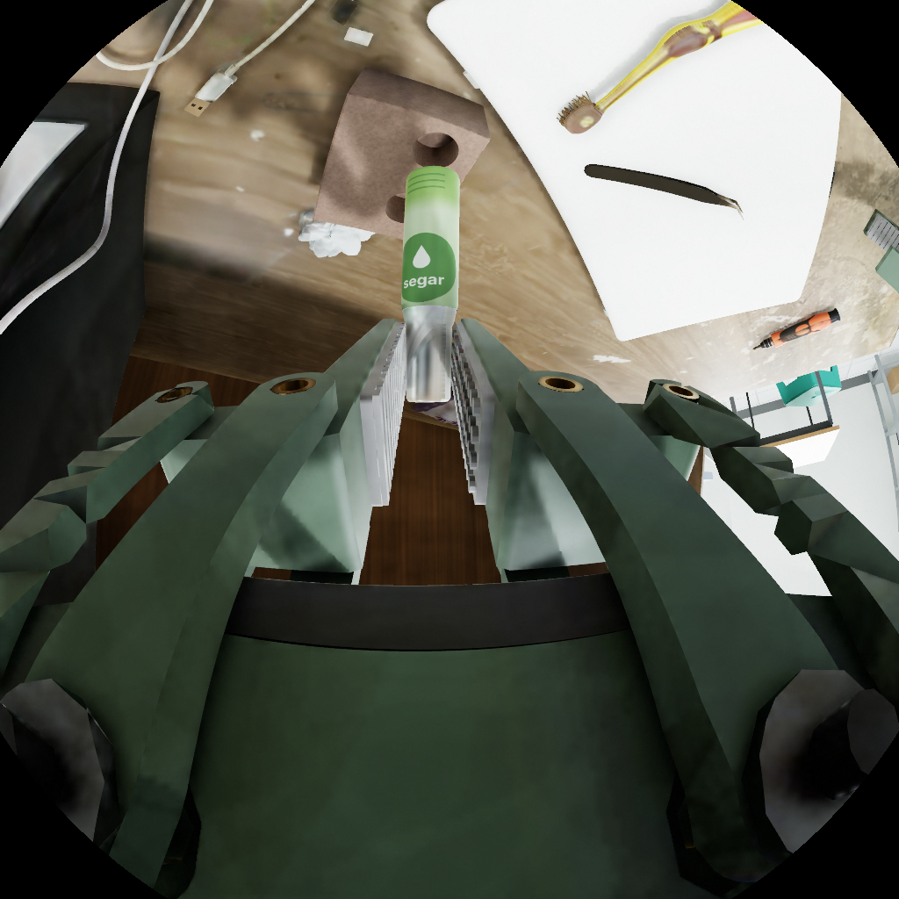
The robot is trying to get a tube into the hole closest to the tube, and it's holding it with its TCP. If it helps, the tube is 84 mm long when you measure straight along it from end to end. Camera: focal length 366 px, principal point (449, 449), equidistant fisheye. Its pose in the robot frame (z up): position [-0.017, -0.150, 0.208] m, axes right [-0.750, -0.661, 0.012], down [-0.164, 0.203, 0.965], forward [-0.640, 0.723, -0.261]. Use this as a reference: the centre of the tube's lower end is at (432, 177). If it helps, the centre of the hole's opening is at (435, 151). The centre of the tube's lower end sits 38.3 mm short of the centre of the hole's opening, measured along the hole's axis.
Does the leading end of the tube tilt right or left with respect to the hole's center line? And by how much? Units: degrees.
left, 1.0°
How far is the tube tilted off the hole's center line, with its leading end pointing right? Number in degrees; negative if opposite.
-1.0
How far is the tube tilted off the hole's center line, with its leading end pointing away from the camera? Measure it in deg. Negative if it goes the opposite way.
-26.1
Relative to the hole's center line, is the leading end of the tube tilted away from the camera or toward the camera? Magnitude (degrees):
toward, 26.1°
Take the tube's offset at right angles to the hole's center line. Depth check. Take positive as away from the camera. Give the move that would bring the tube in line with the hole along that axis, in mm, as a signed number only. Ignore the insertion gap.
+8.8
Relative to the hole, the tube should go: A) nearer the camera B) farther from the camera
B
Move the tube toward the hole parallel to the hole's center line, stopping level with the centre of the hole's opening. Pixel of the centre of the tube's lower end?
(434, 135)
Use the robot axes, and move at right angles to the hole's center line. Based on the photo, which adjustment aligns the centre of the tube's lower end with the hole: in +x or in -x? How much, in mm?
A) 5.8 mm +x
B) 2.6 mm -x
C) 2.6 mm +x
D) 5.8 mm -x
D
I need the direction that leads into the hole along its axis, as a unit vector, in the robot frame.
[0.00, 0.00, -1.00]
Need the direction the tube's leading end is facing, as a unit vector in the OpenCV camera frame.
[0.00, -0.98, -0.19]
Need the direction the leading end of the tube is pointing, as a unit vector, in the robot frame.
[0.29, -0.33, -0.90]
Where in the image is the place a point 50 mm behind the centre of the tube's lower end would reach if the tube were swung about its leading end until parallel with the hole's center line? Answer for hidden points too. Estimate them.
(430, 269)
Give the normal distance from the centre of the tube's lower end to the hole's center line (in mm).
8.8 mm
